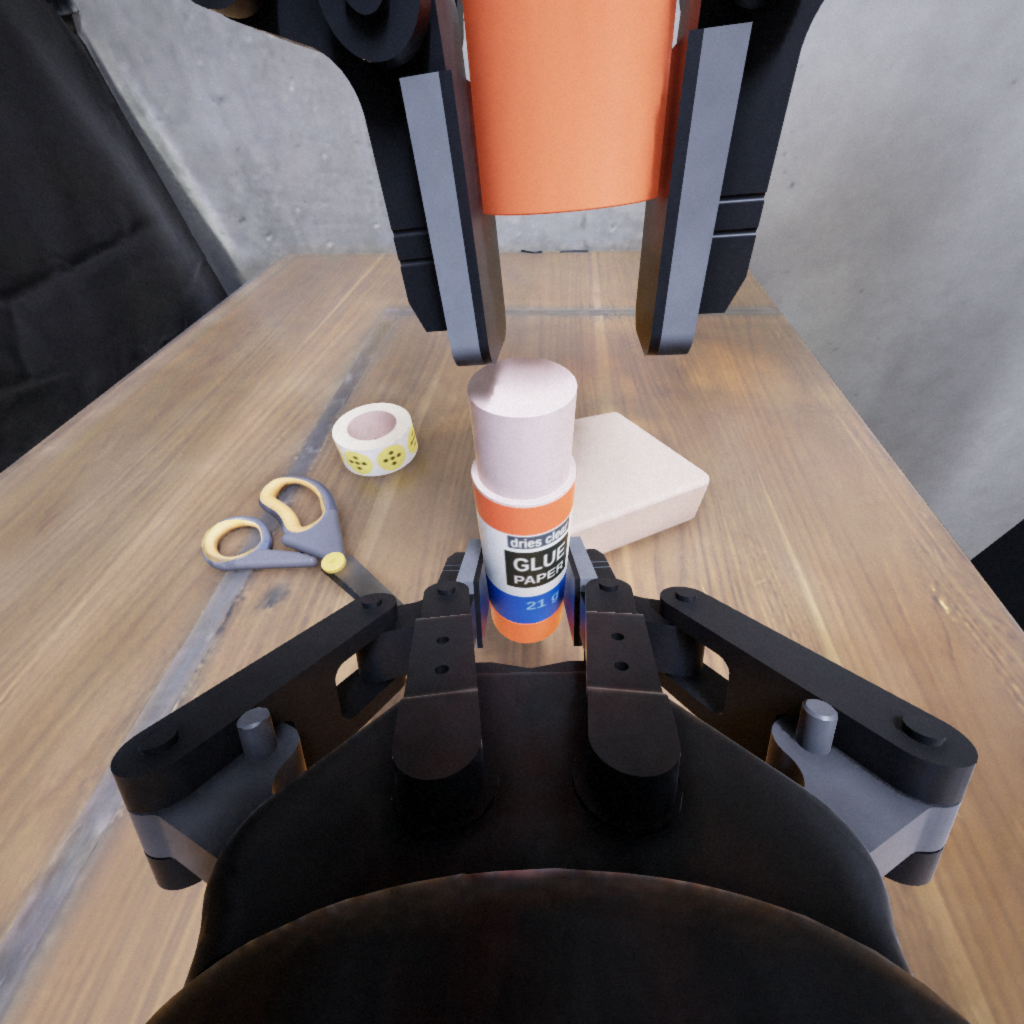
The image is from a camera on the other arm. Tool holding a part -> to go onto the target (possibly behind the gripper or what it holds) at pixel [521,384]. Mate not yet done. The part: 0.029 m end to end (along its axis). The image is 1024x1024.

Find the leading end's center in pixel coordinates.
[568, 203]
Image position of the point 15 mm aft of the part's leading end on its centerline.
[567, 69]
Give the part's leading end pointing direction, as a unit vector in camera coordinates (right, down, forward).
[0.08, 0.77, 0.63]
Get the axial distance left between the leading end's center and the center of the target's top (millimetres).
32
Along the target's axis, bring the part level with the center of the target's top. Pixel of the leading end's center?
[558, 385]
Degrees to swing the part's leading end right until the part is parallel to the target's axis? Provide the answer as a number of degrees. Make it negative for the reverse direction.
-3
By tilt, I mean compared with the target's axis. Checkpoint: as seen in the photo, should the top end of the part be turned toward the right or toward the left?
right
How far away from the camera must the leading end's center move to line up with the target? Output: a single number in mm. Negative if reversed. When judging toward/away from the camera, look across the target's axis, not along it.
1
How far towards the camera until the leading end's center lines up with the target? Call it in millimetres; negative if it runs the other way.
-1
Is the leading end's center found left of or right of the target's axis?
Right
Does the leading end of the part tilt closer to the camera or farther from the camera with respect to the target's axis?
Closer
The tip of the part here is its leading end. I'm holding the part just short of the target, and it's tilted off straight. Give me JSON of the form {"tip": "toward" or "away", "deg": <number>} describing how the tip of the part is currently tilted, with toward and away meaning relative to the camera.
{"tip": "toward", "deg": 9}
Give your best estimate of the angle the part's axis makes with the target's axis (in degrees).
9
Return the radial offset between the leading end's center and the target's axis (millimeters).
8
